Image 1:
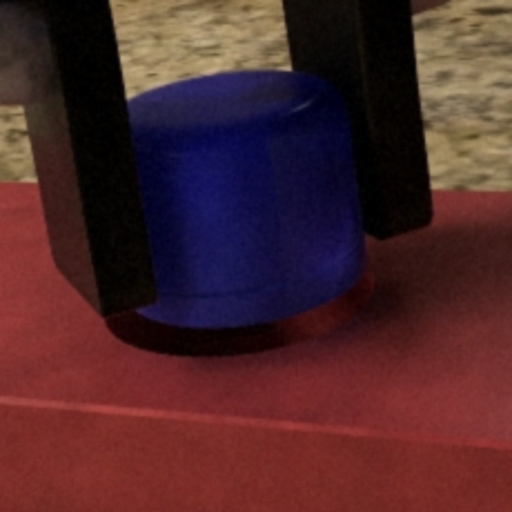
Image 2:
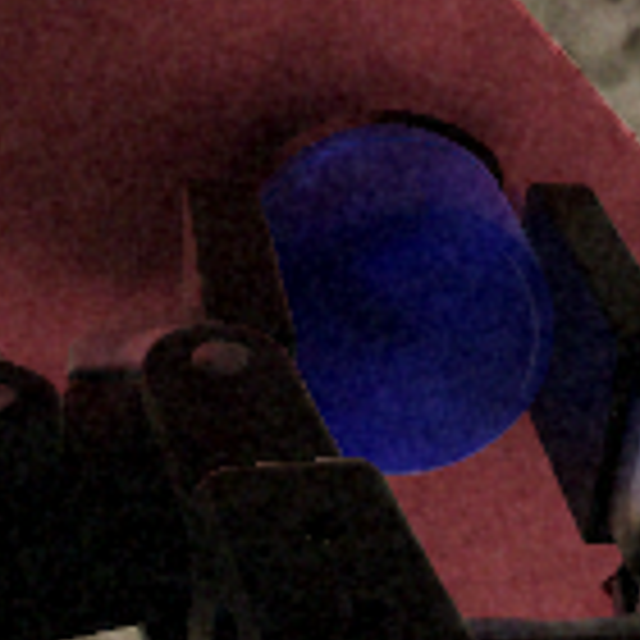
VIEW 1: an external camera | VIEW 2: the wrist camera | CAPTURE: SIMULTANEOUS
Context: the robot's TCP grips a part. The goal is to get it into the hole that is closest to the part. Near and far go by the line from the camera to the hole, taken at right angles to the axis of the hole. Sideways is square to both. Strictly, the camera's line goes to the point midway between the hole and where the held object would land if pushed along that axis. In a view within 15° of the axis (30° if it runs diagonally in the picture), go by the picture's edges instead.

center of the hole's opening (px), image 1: (238, 294)
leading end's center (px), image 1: (246, 275)
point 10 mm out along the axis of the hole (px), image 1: (228, 221)
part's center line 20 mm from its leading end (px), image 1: (223, 124)
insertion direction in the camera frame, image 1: [0.12, 0.92, 0.37]
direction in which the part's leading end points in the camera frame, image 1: [0.13, 0.92, 0.37]
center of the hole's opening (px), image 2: (377, 257)
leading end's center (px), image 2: (376, 255)
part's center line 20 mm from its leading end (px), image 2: (406, 341)
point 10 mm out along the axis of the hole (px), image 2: (391, 296)
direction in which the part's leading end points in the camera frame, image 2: [-0.01, -0.33, 0.94]
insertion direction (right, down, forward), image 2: [0.01, -0.32, 0.95]
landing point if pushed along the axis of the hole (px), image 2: (372, 243)
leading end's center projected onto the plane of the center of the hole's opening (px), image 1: (249, 297)
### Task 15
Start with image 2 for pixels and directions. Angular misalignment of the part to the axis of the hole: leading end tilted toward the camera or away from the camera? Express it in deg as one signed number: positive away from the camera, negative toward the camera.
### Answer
-1
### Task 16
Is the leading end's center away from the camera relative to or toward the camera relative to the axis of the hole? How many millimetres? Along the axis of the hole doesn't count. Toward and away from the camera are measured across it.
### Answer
toward, 1.8 mm
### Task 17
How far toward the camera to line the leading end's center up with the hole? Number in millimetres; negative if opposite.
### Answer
-1.8
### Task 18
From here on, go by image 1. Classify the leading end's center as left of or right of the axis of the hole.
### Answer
right
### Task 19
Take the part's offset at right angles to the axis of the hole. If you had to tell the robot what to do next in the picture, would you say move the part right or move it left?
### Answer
I'd say move it left.
